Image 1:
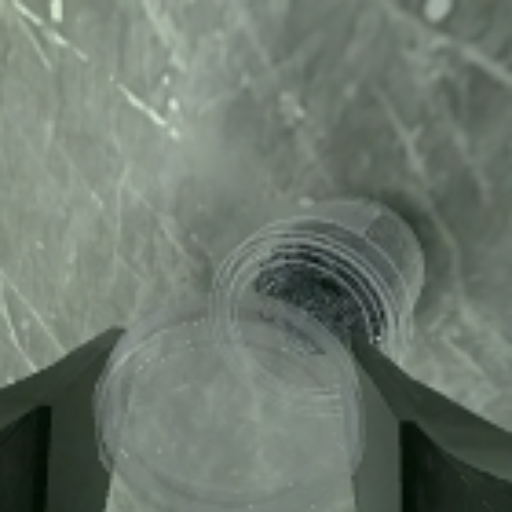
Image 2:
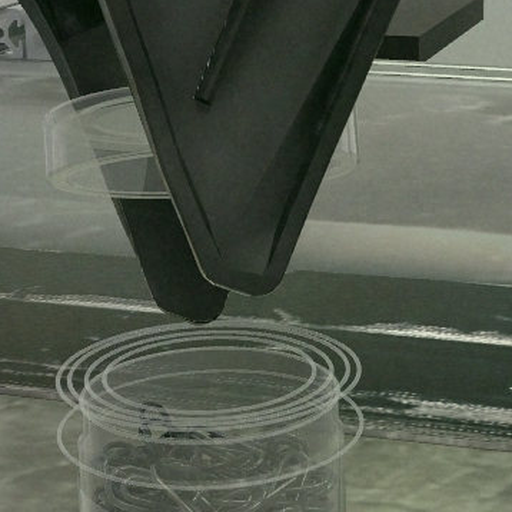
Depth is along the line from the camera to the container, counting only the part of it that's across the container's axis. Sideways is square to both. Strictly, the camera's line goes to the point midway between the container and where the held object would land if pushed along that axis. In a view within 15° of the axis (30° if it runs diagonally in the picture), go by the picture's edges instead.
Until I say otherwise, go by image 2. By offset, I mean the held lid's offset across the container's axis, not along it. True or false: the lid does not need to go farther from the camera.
False
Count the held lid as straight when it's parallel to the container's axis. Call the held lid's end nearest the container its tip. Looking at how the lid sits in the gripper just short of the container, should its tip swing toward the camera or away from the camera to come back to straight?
Its tip should swing 23° away from the camera.
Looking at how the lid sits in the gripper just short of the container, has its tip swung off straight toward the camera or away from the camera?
Its tip has swung 23° toward the camera.
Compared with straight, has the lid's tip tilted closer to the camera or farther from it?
Closer to the camera.
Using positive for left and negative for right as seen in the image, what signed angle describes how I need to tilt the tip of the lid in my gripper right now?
2°
